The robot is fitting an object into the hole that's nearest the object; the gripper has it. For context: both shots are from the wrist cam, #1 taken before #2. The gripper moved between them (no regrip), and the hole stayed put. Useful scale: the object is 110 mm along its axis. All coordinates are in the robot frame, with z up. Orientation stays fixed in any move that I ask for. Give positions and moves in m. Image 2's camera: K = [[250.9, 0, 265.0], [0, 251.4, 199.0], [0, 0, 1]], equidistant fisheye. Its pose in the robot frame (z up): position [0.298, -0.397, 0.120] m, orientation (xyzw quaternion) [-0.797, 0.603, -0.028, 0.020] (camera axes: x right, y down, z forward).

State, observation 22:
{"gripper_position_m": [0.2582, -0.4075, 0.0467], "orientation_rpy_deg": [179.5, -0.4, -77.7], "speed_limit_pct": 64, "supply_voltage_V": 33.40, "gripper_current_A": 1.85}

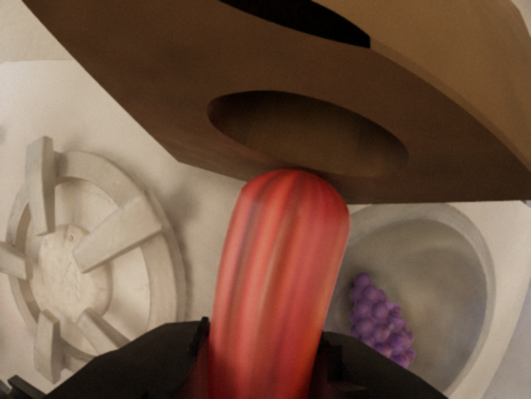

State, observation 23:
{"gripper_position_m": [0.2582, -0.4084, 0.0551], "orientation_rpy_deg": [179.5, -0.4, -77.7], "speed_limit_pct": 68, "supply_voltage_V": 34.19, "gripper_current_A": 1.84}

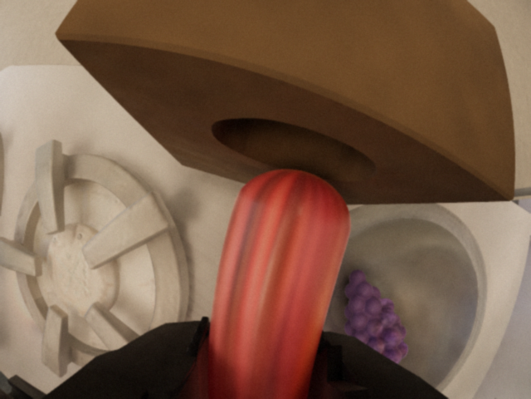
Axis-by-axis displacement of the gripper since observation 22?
[0.0000, -0.0009, 0.0084]

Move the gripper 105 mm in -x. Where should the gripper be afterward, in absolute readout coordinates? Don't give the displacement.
[0.1532, -0.4084, 0.0551]

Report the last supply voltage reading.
34.19 V
